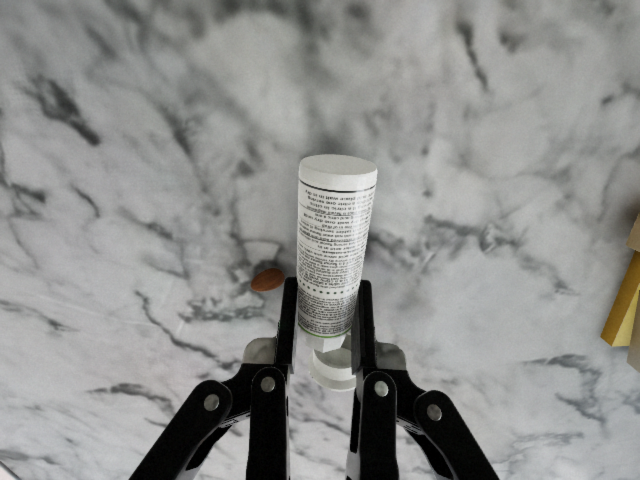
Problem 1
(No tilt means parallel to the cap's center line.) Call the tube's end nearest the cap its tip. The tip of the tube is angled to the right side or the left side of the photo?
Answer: It is angled to the left side.
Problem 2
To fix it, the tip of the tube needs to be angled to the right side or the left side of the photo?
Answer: It needs to be angled to the right side.
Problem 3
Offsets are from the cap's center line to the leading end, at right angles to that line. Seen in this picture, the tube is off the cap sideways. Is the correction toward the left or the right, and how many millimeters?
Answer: Toward the right, 9 mm
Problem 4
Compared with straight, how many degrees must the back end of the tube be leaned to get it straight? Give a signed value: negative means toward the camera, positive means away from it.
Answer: +5.8°
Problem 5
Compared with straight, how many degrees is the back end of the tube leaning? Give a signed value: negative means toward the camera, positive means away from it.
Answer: -5.8°
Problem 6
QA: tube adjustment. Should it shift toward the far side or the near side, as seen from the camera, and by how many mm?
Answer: Far side, 7 mm
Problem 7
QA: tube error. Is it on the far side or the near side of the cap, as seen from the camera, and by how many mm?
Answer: Near side, 7 mm
